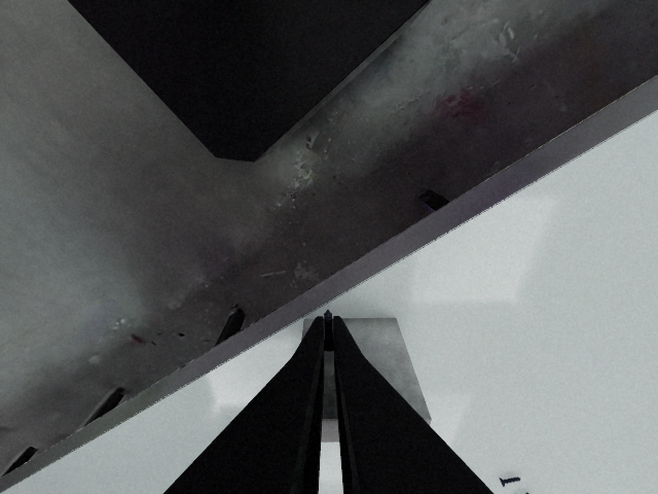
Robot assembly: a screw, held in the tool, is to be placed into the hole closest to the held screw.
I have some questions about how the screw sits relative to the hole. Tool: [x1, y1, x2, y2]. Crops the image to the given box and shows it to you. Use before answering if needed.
[260, 250, 410, 400]
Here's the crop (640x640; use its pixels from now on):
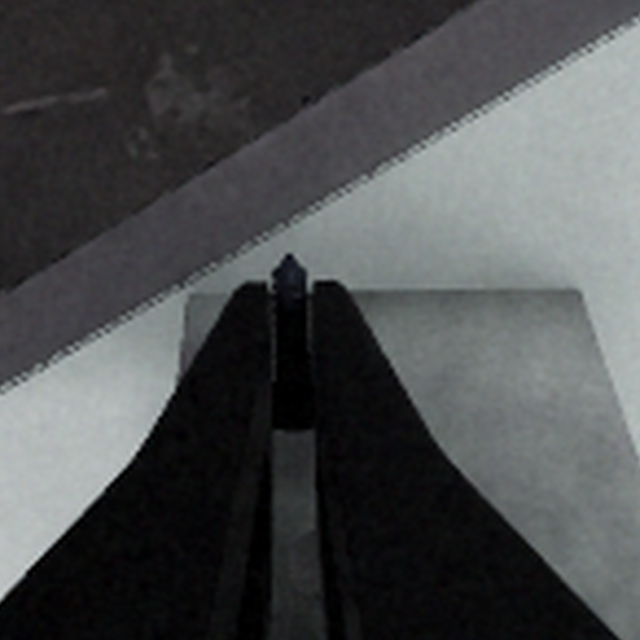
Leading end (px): x=293, y=406
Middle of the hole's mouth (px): x=323, y=562
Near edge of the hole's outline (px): x=324, y=599
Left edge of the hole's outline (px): x=285, y=563
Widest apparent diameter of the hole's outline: 76 px
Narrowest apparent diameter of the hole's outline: 70 px
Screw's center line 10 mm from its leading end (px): x=291, y=327
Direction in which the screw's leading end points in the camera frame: [0.02, 0.93, 0.36]
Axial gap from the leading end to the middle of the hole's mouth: 20 mm
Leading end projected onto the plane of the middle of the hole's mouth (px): x=296, y=532

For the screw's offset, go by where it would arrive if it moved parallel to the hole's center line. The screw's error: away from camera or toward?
Away from the camera.

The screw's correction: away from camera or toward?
Toward the camera.

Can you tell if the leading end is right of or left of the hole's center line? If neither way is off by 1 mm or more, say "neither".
Left

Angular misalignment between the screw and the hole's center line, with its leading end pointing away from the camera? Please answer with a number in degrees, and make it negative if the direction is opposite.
-6

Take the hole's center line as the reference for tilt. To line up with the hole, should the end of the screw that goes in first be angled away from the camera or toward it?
away
